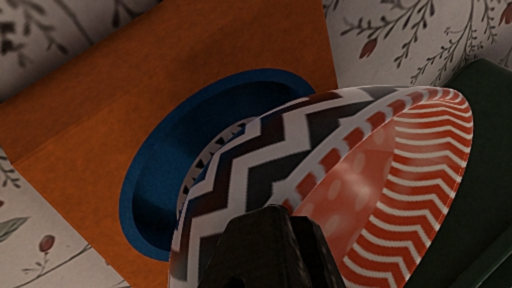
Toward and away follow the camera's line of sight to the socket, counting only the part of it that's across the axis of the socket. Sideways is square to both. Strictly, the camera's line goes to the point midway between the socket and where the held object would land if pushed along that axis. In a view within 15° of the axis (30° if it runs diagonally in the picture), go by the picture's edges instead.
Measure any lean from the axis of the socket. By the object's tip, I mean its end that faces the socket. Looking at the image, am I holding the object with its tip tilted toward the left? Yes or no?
Yes

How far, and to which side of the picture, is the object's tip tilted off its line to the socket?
9° to the left

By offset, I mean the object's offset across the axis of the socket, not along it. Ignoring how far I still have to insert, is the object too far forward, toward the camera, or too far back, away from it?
It's too far forward.

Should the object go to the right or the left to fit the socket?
It should go to the right.

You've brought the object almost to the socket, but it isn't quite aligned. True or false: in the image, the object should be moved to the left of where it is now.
False
